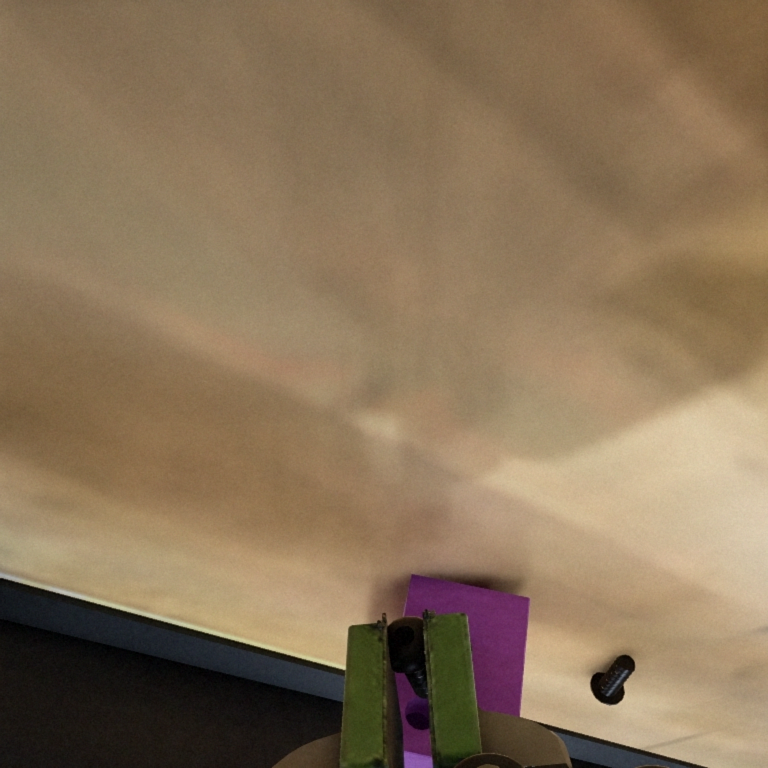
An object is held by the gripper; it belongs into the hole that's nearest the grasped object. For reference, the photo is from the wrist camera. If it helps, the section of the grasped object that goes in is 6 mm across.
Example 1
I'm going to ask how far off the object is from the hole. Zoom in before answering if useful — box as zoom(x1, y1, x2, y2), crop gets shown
zoom(340, 548, 560, 768)
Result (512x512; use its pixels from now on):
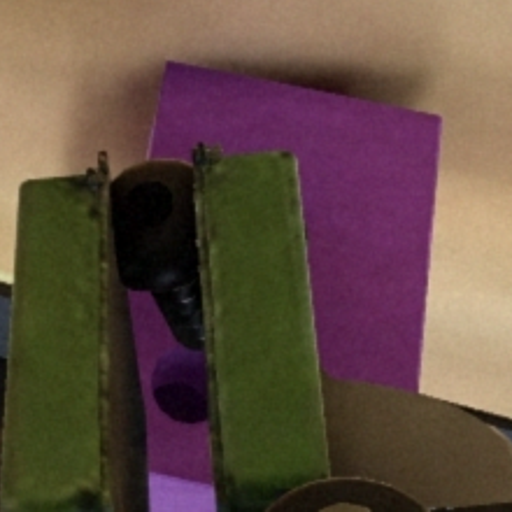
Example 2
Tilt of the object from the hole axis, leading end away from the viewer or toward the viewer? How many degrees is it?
1° toward
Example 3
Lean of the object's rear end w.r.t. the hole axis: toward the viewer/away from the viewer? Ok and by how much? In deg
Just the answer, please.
1° away
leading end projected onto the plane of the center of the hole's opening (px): (177, 412)
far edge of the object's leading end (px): (218, 288)
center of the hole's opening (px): (188, 384)
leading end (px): (206, 322)
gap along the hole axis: 25.5 mm
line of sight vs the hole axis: 18°
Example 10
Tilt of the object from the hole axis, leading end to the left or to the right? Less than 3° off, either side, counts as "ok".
right
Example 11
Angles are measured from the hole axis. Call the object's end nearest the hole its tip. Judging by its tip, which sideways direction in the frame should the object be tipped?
Left
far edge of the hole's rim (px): (200, 347)
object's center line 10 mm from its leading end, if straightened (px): (220, 280)
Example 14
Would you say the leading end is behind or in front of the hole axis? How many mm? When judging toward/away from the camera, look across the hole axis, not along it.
2.9 mm in front
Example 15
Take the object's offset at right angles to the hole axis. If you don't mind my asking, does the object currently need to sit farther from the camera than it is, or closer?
farther
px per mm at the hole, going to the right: 10.9
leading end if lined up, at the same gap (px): (219, 290)
